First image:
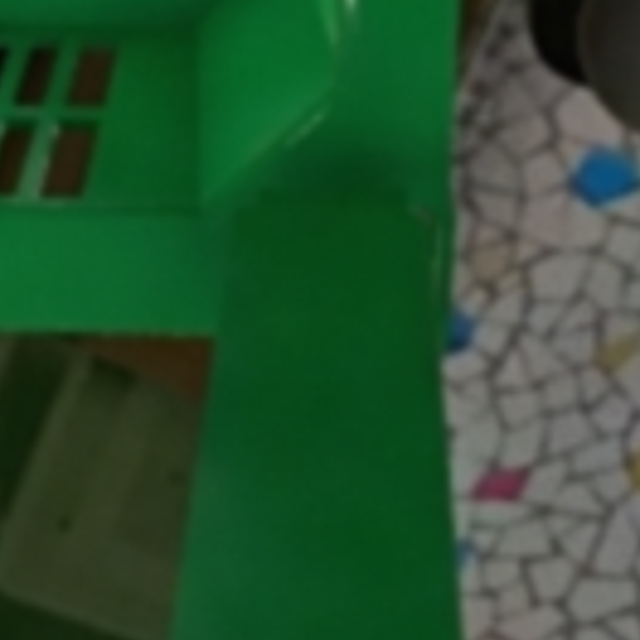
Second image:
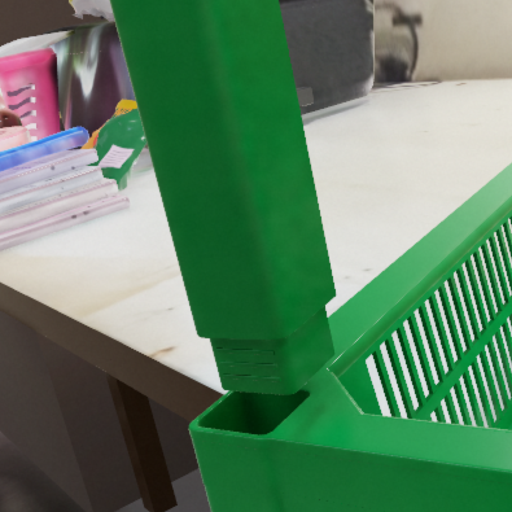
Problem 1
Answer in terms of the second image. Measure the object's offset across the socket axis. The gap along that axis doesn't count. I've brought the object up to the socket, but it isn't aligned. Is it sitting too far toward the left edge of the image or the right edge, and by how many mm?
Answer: The right edge, 5.6 mm
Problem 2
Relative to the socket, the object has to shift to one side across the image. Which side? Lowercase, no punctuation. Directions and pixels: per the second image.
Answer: left
